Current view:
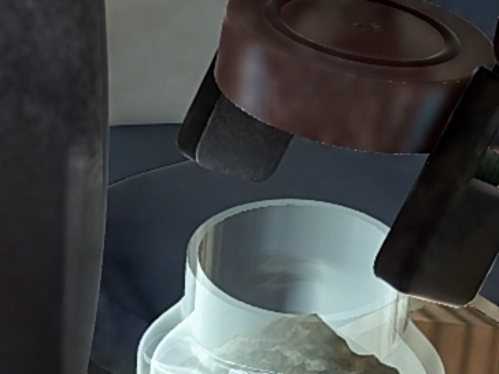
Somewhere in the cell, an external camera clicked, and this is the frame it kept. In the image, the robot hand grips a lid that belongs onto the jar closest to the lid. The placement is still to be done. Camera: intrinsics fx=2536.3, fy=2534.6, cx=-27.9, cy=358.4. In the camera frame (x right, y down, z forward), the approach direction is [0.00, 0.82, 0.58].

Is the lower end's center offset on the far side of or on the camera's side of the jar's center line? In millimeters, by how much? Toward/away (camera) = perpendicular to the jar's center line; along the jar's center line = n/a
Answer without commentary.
1.9 mm to the far side
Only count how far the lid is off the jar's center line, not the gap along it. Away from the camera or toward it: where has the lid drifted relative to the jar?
Away from it
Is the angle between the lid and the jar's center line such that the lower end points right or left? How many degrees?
7° left
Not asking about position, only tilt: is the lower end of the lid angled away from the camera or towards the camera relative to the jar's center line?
towards
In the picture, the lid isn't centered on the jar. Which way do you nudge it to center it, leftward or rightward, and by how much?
Leftward, 5.3 mm
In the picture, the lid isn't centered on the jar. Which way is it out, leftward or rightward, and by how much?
Rightward, 5.3 mm
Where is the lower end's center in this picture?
(346, 97)
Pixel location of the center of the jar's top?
(299, 258)
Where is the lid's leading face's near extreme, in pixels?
(345, 149)
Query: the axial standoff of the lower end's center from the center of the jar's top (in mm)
30.8
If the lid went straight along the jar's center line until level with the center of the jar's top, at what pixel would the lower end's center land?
(331, 254)
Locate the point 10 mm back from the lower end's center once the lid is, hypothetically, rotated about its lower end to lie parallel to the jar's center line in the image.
(351, 42)
